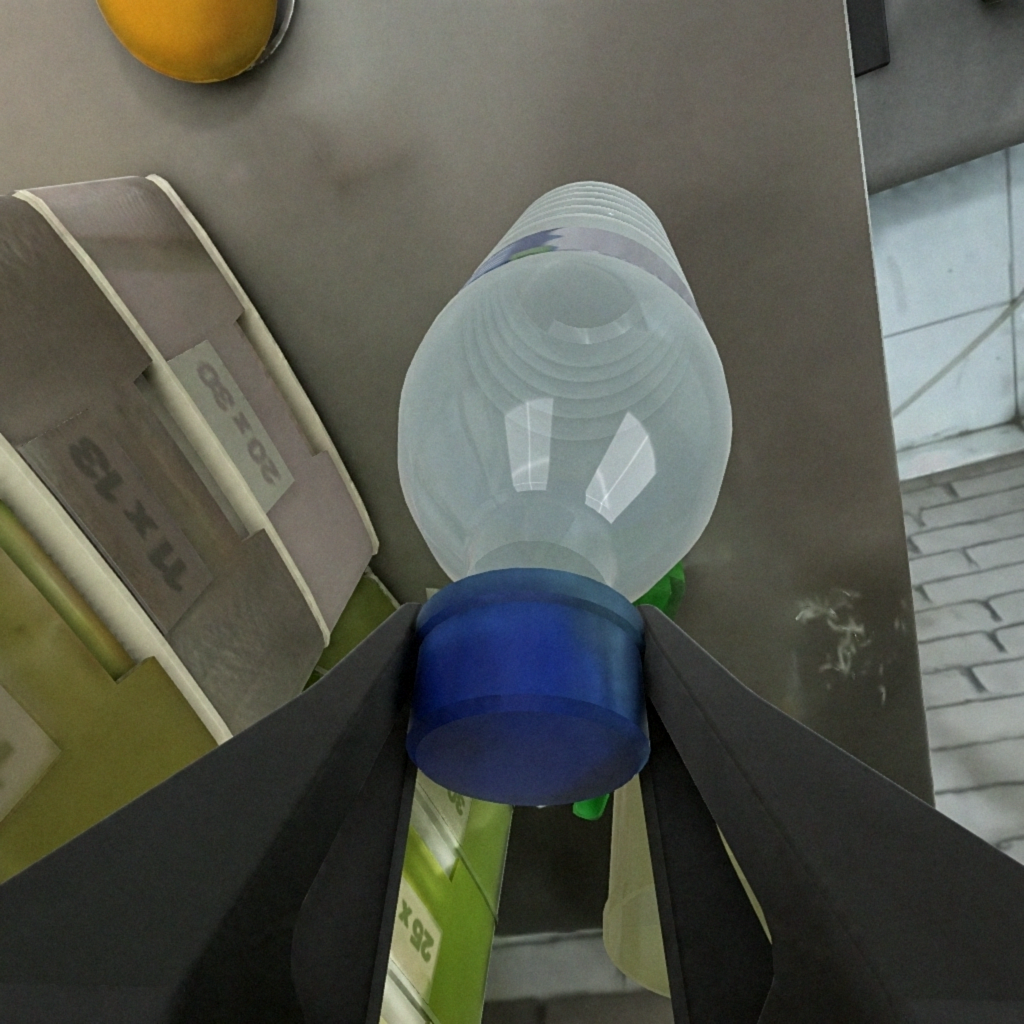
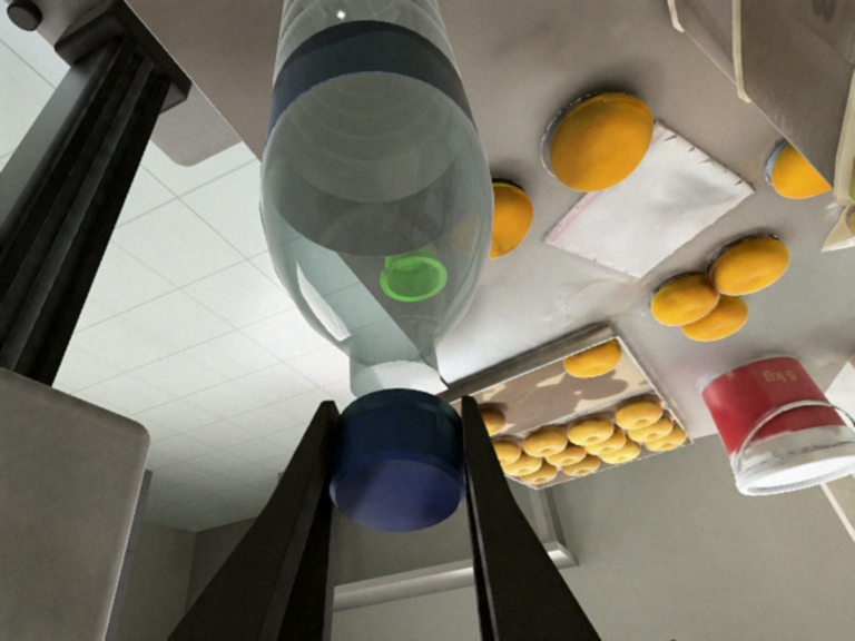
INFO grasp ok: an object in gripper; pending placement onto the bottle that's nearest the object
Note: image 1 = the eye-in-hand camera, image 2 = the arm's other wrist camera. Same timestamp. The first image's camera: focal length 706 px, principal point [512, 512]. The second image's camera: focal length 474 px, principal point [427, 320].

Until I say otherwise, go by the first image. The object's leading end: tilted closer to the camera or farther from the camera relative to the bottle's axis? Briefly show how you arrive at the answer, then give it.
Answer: If it were straight, the object would be seen about 40° from end-on
It's seen about 57° from end-on
Its back end leans 57 - 40 = 17° farther from the camera, so its leading end points closer to the camera
Answer: closer
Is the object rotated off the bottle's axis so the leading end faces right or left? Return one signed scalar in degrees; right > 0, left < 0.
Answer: -6
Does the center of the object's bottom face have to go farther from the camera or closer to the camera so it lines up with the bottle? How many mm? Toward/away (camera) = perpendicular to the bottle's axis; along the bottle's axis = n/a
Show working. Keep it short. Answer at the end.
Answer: The first image: leading end at [529, 638], bottle at [536, 603]
The second image: leading end at [400, 433], bottle at [395, 384]
Let g be the gap along the axis, d the offset away from the first image's camera, and s the offset to the right in the first image
s ≈ -0.3 mm
In the first image it looks 5.4 mm out along the axis: 0.61 g + 0.79 d = 5.4
In the second image it looks 13.5 mm out along the axis: 0.88 g - 0.48 d - 0.02 s = 13.5
Solving: g = 13.4 mm, d = -3.5 mm
Answer: farther, 3.5 mm
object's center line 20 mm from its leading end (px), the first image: [526, 763]
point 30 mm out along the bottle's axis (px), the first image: [516, 735]
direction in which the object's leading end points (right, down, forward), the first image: [0.03, -0.73, 0.68]
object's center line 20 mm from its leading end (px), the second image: [398, 498]
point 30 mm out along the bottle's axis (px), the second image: [404, 490]
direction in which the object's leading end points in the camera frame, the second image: [-0.02, -0.60, 0.80]
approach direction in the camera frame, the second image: [-0.12, -0.80, 0.59]
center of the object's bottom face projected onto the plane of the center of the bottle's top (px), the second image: [396, 390]
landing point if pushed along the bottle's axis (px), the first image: [537, 587]
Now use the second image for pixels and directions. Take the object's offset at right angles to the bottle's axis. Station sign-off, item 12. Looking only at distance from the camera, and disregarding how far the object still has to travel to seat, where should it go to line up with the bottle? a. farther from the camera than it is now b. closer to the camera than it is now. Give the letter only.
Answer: b
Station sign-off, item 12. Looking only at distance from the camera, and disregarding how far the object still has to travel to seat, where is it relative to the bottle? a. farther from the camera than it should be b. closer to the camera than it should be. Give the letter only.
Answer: a
